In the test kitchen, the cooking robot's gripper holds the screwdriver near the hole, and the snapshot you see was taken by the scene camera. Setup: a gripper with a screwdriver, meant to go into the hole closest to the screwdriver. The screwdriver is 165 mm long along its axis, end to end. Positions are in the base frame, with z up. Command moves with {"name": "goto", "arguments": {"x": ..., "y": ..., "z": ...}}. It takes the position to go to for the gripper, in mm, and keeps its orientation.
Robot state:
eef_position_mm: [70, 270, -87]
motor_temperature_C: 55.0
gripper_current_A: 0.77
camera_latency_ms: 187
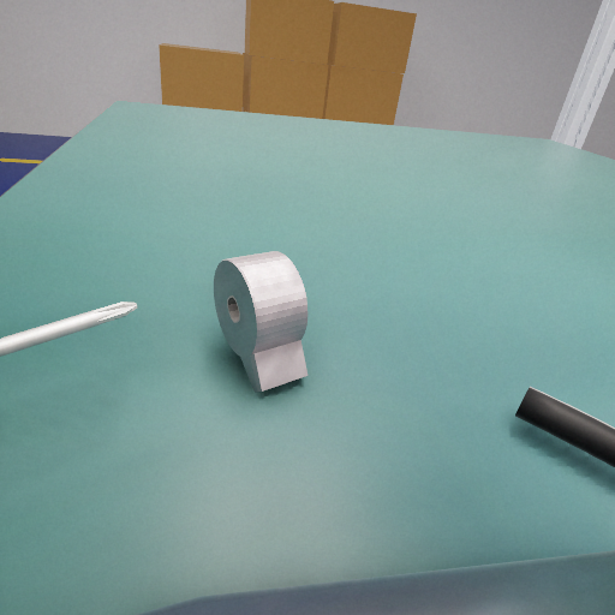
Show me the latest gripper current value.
0.77 A
